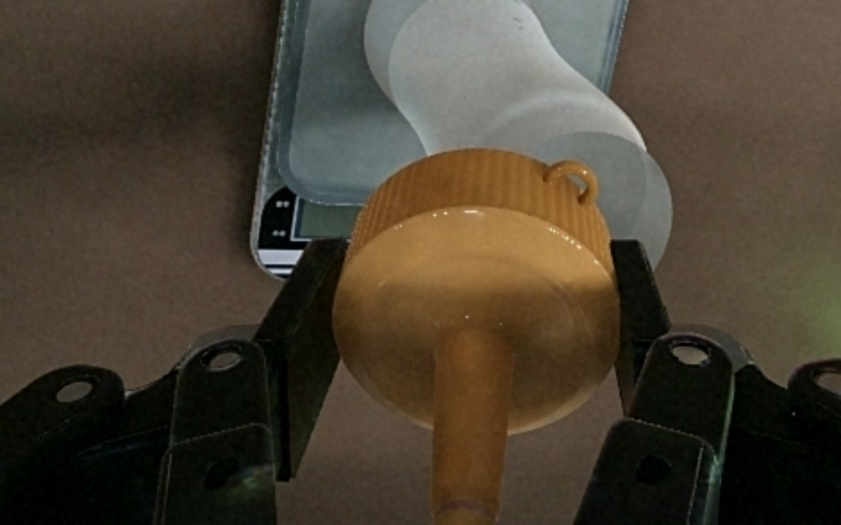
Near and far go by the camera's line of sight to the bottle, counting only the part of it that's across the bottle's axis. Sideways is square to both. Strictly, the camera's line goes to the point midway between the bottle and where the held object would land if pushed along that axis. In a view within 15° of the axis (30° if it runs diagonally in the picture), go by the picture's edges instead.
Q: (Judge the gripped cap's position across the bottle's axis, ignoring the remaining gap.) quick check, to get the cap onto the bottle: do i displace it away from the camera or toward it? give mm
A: away from the camera, 10.6 mm

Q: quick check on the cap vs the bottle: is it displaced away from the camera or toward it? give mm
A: toward the camera, 10.6 mm

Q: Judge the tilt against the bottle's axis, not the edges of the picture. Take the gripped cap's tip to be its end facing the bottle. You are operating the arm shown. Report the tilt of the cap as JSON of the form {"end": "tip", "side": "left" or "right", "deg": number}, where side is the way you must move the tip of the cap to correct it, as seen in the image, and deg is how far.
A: {"end": "tip", "side": "left", "deg": 17}

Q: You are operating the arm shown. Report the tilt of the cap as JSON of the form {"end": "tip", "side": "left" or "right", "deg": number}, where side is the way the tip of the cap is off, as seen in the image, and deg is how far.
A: {"end": "tip", "side": "right", "deg": 17}

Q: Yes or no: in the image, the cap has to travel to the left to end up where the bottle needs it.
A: No

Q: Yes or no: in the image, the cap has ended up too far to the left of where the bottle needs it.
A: Yes
